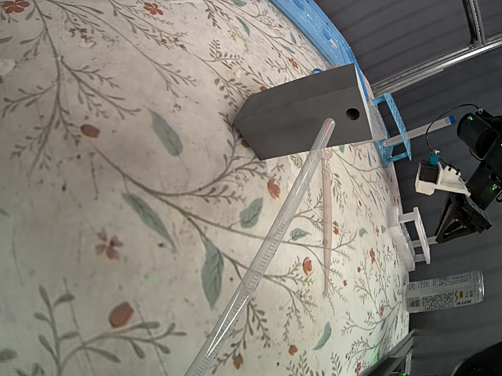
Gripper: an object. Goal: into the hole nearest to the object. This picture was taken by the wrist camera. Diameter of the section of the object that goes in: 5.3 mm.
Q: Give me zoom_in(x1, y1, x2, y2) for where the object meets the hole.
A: zoom_in(290, 90, 390, 190)
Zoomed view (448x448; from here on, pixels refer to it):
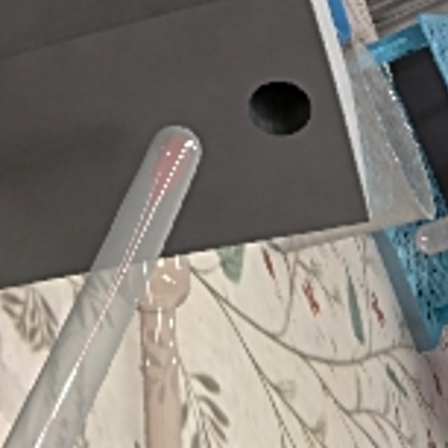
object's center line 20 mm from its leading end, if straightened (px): (171, 257)
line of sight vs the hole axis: 32°
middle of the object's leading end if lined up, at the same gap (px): (280, 126)
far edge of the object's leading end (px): (183, 153)

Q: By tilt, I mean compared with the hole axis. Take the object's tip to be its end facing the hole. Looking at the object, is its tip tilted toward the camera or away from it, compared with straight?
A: toward

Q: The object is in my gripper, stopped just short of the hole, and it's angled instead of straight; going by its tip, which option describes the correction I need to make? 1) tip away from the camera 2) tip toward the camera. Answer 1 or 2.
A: 1

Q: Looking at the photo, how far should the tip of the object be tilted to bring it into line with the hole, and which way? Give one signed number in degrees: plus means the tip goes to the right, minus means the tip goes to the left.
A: -13°

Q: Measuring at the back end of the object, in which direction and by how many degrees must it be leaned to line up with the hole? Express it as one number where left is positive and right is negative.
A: -13°
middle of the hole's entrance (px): (279, 109)
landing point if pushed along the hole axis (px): (183, 119)

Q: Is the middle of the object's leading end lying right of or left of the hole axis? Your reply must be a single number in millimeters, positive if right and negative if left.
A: -10

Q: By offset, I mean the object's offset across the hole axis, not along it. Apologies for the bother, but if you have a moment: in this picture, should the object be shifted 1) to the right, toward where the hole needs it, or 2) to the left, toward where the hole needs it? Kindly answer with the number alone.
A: 1
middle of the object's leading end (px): (182, 136)
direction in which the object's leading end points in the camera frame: [0.48, -0.78, 0.41]

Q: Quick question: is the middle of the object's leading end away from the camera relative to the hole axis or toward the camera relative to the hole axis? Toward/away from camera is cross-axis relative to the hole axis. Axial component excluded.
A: away

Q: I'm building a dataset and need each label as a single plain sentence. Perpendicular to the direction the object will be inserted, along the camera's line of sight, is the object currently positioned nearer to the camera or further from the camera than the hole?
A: It is positioned further from the camera.
